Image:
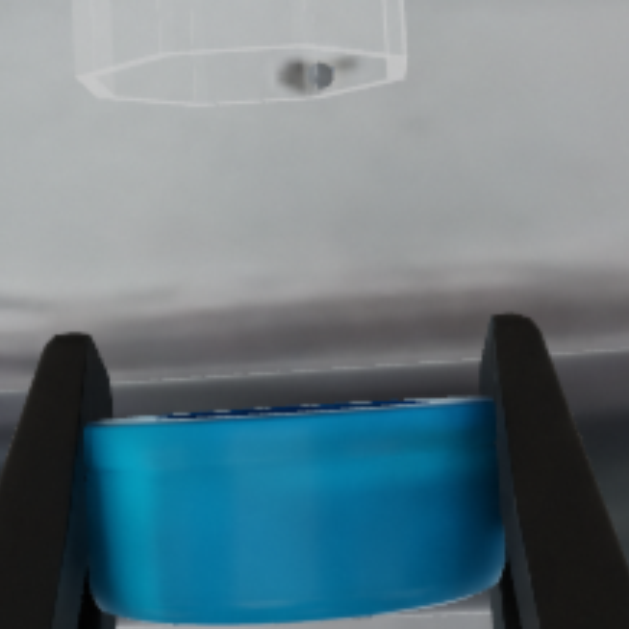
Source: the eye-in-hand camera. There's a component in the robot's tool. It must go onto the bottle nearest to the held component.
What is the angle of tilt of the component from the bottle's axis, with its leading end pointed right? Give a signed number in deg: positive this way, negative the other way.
0
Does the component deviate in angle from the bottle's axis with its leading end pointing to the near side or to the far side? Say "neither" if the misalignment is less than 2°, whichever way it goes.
neither
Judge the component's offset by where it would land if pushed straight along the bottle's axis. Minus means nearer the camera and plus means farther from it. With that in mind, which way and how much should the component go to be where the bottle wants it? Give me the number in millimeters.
-2.9 mm
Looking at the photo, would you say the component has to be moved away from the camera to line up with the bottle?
No
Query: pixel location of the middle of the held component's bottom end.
(289, 409)
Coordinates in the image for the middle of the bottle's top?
(246, 78)
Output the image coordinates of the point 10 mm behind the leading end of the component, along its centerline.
(296, 538)
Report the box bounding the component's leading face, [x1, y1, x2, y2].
[80, 396, 496, 423]
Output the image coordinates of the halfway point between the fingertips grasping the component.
(290, 347)
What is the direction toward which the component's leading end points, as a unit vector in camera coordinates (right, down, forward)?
[-0.06, -0.99, 0.13]
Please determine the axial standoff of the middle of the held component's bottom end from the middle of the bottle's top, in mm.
26.2 mm
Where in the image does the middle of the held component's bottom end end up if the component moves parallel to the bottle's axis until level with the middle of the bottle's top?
(271, 82)
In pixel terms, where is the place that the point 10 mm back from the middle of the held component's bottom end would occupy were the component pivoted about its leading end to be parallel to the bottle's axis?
(296, 538)
